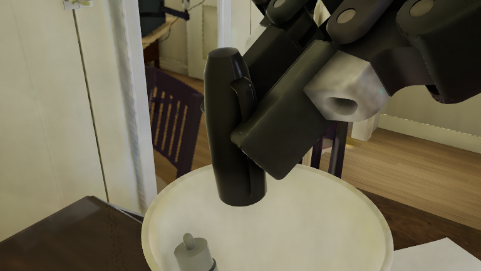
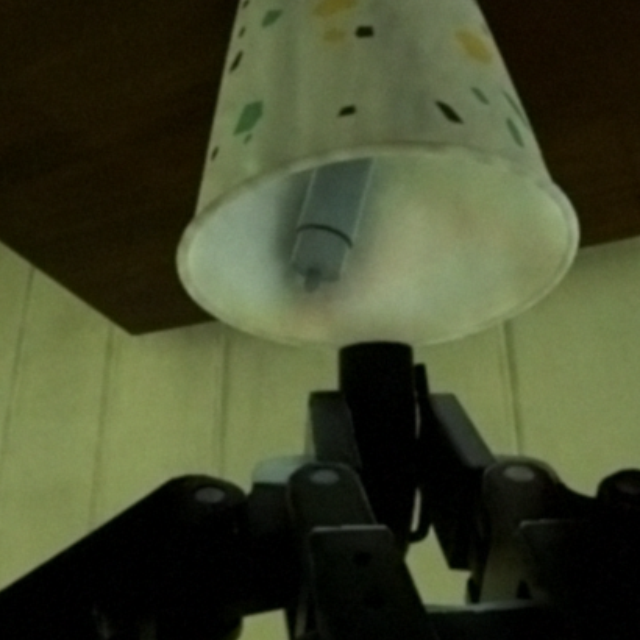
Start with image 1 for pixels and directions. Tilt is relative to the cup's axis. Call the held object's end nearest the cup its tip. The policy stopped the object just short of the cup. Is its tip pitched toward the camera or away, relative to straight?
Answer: Its tip is pitched away from the camera.
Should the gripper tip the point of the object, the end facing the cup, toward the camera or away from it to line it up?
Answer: Toward the camera
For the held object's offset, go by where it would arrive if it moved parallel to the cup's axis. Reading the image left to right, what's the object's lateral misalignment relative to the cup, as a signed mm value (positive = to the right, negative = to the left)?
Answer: -8.1 mm
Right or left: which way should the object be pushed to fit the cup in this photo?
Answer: It should be pushed to the right.
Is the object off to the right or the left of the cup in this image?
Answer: The left
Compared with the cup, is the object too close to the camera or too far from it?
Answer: Too close
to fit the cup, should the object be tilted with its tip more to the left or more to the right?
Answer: left
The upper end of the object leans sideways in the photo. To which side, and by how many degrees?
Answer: Left, 6°
